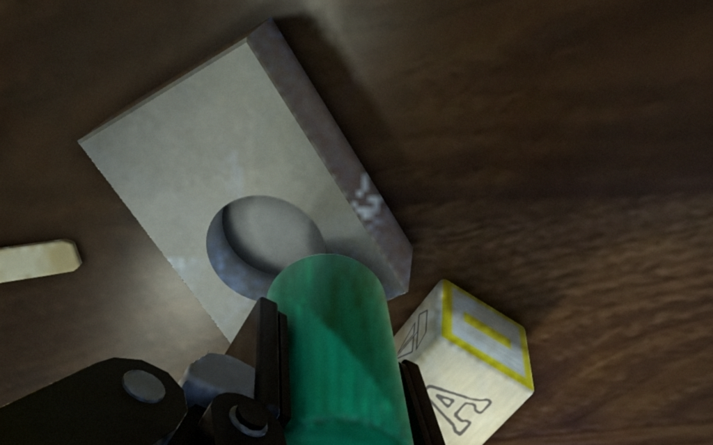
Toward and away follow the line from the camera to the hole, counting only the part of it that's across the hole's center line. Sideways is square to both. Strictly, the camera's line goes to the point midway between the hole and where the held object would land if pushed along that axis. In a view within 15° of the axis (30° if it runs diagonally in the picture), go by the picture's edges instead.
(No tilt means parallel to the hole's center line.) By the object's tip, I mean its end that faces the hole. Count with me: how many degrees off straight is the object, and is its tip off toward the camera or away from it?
5 degrees, away from the camera.
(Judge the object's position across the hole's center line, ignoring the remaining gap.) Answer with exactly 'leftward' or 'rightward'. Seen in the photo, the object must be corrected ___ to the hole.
leftward
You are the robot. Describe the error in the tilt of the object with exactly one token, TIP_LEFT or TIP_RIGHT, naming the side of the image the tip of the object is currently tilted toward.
TIP_LEFT
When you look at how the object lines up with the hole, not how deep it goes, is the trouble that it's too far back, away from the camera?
Yes
